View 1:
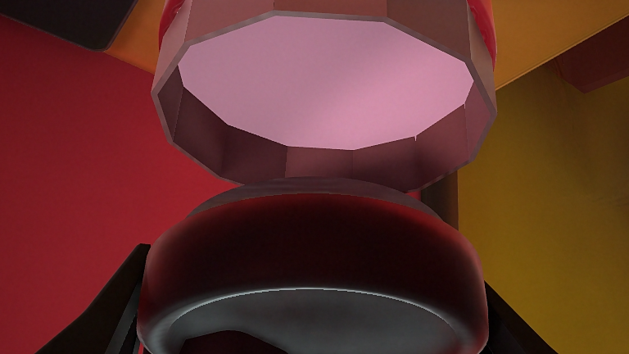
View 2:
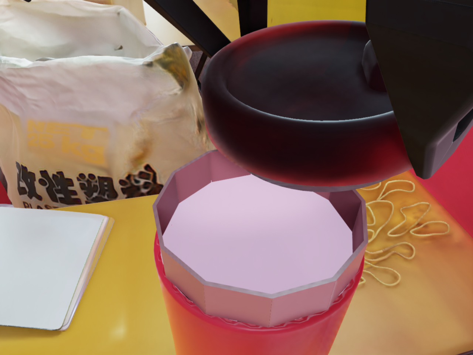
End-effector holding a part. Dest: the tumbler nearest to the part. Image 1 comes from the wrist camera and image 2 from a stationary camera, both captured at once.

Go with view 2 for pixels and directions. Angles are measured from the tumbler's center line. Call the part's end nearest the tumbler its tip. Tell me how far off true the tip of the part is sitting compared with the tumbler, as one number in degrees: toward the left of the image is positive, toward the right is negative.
-4°
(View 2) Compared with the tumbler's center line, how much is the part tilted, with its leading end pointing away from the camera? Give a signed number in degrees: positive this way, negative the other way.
4
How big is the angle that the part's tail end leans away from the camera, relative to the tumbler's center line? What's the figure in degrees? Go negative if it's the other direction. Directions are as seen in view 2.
-4
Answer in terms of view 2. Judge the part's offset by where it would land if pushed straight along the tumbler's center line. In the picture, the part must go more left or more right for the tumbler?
More left
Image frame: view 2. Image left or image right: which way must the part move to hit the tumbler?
Image left
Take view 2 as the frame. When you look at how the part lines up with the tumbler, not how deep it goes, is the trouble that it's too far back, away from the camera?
Yes
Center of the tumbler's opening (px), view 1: (322, 128)
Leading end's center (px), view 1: (313, 251)
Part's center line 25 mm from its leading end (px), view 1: (311, 344)
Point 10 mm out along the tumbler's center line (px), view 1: (320, 165)
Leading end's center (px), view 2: (317, 127)
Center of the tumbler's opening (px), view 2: (259, 203)
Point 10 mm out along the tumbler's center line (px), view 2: (261, 182)
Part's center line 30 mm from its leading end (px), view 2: (323, 52)
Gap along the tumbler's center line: 17 mm
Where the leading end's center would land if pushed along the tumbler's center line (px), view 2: (311, 163)
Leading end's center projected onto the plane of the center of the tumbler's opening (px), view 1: (316, 193)
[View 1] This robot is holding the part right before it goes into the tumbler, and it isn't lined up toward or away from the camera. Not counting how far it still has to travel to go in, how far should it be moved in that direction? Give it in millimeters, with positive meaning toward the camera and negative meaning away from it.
+33 mm
